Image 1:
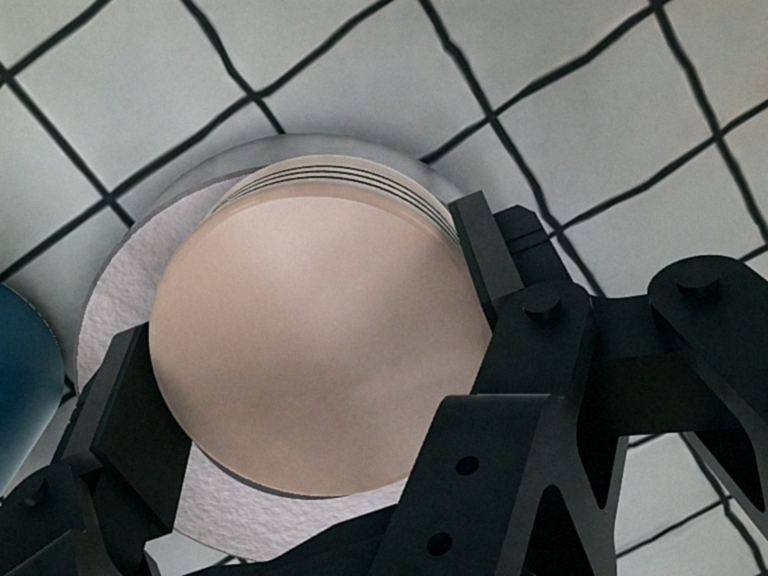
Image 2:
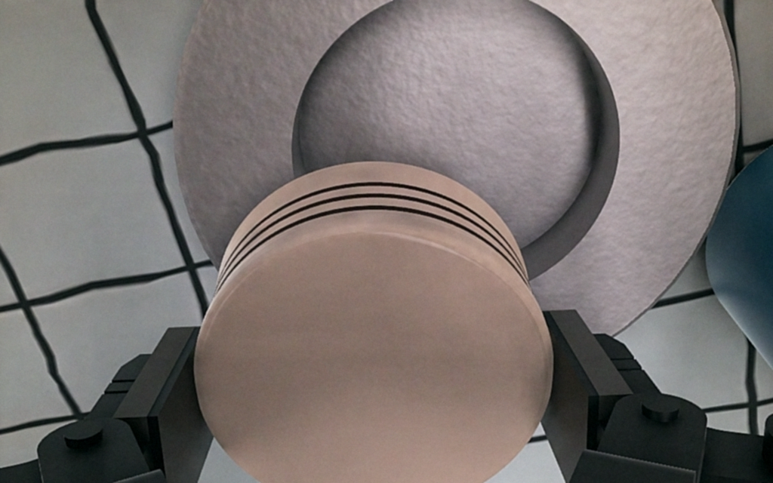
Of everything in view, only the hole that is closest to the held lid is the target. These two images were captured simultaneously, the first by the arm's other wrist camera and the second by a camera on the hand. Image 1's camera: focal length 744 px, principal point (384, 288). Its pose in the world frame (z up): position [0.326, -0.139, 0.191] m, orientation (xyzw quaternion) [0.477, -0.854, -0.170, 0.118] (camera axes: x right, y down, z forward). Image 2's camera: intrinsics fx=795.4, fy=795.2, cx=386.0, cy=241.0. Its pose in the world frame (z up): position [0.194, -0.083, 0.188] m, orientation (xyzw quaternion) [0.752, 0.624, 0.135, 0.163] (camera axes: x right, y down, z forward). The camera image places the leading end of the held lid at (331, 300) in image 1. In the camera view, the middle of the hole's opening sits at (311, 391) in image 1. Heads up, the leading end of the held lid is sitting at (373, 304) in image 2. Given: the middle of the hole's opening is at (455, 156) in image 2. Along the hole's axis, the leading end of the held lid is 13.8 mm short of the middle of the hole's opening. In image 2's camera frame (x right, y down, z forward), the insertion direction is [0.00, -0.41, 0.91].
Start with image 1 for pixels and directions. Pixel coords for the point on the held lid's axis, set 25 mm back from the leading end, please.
(321, 350)
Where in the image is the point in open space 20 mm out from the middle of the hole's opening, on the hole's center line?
(306, 438)
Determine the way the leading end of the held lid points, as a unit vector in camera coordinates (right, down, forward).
[0.01, -0.36, 0.93]
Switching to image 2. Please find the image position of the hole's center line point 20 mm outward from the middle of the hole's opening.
(463, 191)
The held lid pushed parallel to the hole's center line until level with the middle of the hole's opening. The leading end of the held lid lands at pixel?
(374, 274)
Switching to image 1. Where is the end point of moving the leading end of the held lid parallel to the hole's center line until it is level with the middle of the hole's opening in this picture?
(332, 275)
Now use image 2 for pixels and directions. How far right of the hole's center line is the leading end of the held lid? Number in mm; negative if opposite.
-19.2
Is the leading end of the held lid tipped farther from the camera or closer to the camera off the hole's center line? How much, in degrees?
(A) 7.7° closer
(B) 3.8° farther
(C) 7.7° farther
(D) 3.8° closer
D
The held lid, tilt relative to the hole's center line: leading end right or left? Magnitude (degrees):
Left, 1.1°
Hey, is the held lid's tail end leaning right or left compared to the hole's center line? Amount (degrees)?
Right, 1.1°
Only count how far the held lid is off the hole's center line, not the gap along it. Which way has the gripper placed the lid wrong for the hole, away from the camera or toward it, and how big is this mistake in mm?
Away from the camera, 25.5 mm.
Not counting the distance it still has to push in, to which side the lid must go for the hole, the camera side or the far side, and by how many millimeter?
To the camera side, 25.5 mm.
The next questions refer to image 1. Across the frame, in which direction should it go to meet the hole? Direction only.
left
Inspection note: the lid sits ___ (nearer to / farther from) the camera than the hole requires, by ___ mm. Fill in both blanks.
Nearer to, 31.8 mm
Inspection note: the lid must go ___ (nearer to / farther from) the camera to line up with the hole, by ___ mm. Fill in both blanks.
Farther from, 31.8 mm
